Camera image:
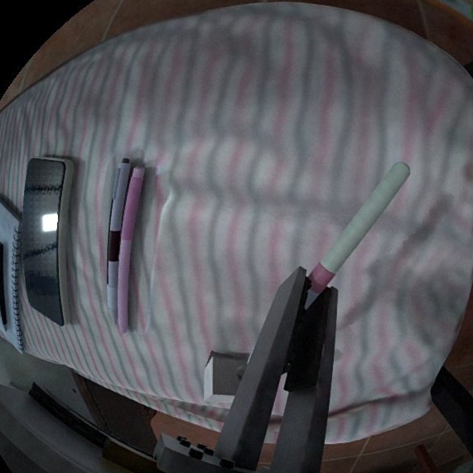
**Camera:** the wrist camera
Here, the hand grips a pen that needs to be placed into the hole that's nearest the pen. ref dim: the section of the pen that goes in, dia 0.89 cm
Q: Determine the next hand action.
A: Swing the pen's tail end 9° left and 20° down in the image, pivoting on its leading end. Shift the pen 2 mm right and 3 mm down in the image. Then slide it straight in.
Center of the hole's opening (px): (245, 373)
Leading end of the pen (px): (249, 364)
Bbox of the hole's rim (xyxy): [236, 365, 253, 382]
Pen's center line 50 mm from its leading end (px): (297, 305)
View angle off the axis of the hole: 23°
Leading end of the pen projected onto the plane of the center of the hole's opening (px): (242, 369)
